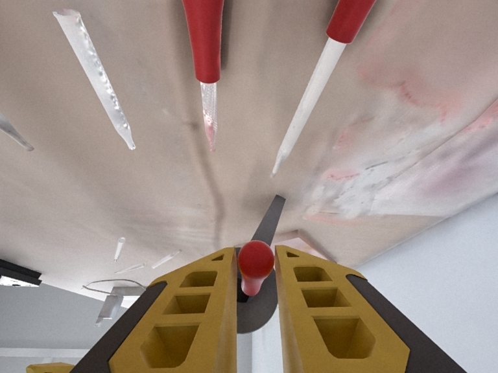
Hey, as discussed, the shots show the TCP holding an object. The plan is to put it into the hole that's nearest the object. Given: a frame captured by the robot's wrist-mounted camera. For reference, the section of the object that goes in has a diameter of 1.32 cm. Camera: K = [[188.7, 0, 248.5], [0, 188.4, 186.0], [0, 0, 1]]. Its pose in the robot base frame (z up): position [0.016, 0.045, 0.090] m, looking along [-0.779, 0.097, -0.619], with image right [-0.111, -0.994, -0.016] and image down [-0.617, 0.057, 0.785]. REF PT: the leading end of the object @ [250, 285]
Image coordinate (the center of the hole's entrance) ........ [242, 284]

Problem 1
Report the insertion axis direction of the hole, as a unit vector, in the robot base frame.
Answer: [-0.96, 0.29, 0.00]

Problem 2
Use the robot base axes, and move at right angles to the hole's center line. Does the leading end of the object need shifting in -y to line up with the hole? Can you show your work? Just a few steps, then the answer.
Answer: Move right ≈ -3.8 mm, along [-0.29, -0.96, -0.02]
Move down in the image ≈ -1.2 mm, along [0.00, -0.02, 1.00]
y: -3.8 × -0.96 + -1.2 × -0.02 = 3.7 mm
Answer: No

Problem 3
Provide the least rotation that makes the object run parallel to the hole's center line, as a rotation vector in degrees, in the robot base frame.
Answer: [-2, -7, -7]

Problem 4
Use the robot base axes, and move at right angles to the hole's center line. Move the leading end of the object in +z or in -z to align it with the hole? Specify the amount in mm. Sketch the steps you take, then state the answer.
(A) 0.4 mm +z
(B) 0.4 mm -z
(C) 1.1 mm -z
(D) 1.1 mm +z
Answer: Move right ≈ -3.8 mm, along [-0.29, -0.96, -0.02]
Move down in the image ≈ -1.2 mm, along [0.00, -0.02, 1.00]
z: -3.8 × -0.02 + -1.2 × 1.0 = -1.1 mm
Answer: C

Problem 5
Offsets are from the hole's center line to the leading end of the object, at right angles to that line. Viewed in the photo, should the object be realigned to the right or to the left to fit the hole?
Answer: Left

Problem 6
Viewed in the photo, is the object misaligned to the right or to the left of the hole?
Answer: Right

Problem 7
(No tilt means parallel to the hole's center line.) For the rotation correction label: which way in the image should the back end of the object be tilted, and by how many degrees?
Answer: Right, 7°

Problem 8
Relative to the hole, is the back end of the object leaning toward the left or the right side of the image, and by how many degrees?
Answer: Toward the left side, 7 degrees

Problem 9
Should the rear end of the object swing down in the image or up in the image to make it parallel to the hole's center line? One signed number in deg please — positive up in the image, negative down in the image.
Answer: -7

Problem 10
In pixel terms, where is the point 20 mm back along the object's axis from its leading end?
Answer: [253, 271]

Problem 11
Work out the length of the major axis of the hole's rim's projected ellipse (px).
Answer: 34

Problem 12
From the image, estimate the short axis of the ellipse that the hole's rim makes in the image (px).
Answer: 30

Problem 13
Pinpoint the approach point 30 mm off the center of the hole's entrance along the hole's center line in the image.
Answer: [253, 271]

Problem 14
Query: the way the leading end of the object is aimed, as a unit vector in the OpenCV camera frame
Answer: [-0.06, 0.71, 0.70]

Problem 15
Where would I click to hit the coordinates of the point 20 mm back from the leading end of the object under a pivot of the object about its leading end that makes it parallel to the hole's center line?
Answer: [259, 277]

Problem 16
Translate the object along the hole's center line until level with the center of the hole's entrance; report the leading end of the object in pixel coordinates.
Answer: [249, 287]
